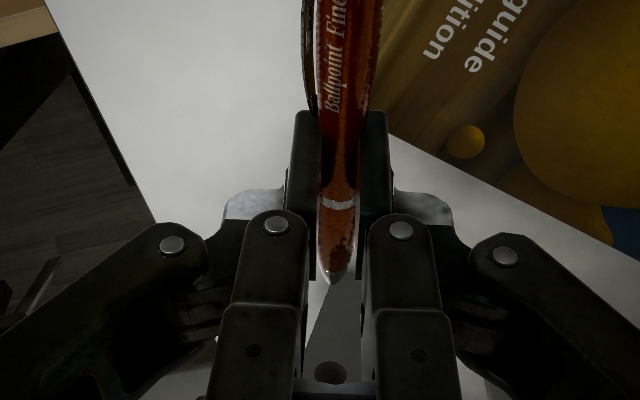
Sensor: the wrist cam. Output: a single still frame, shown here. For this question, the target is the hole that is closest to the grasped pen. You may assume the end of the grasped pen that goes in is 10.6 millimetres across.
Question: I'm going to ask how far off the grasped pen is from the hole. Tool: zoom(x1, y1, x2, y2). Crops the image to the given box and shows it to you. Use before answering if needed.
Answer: zoom(210, 100, 510, 400)
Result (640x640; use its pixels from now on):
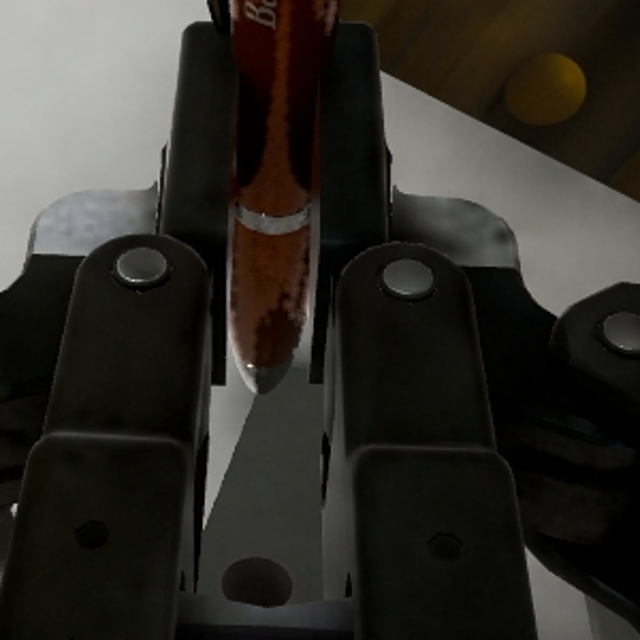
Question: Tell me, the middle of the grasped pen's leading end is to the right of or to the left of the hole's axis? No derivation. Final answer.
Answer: Left
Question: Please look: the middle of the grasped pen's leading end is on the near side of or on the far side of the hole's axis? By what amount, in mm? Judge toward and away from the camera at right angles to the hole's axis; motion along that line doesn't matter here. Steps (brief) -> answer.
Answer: Leading end at [261, 384], hole at [256, 584]
Gap along the axis ≈ 35.1 mm
Pushed straight in, it lands at [249, 540]
Its miss has a component of 43.9 px to the far side
Scale that way ≈ 4.55 px/mm
Offset = 43.9 / 4.55 = 9.6 mm
Final answer: Far side, 9.6 mm
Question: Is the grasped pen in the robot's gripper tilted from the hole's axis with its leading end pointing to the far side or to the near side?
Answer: Far side
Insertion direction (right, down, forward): [-0.05, 0.83, 0.56]
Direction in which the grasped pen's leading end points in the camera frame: [-0.02, 0.55, 0.83]
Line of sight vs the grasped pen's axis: 27°
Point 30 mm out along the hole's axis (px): [267, 452]
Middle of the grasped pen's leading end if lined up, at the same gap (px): [270, 427]
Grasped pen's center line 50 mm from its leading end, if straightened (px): [282, 107]
